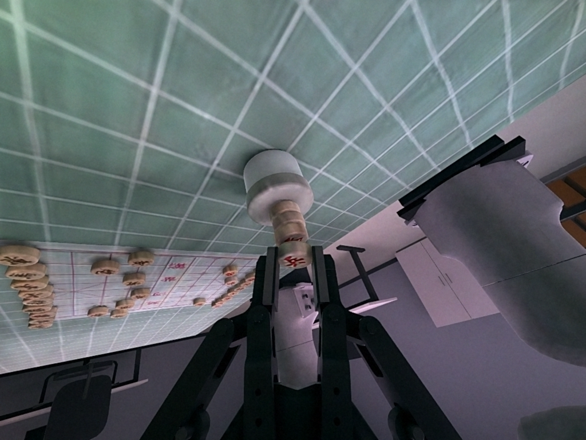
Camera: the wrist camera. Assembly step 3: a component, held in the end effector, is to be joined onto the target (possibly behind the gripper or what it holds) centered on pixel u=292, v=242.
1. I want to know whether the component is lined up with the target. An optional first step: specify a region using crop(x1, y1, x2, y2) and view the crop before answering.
crop(250, 200, 350, 300)
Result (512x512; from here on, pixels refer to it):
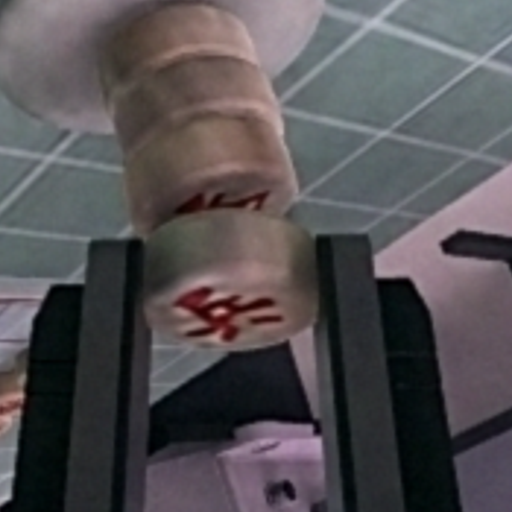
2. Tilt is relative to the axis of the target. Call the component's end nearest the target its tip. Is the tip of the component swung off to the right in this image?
Yes.
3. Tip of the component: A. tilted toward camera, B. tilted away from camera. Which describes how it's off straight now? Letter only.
B
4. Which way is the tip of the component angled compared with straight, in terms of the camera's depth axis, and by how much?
Away from the camera, 7.1°
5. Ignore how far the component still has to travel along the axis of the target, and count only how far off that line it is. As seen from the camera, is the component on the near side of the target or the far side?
near
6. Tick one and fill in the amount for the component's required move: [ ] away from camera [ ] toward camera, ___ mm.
Away from camera, 2.5 mm
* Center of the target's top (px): (218, 215)
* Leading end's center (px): (229, 250)
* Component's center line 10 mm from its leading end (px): (231, 315)
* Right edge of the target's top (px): (300, 190)
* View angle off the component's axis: 61.1°
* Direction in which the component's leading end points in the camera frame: [-0.01, -0.80, 0.60]
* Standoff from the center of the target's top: 6.8 mm
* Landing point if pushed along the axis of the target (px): (217, 208)
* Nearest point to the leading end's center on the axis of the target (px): (231, 257)
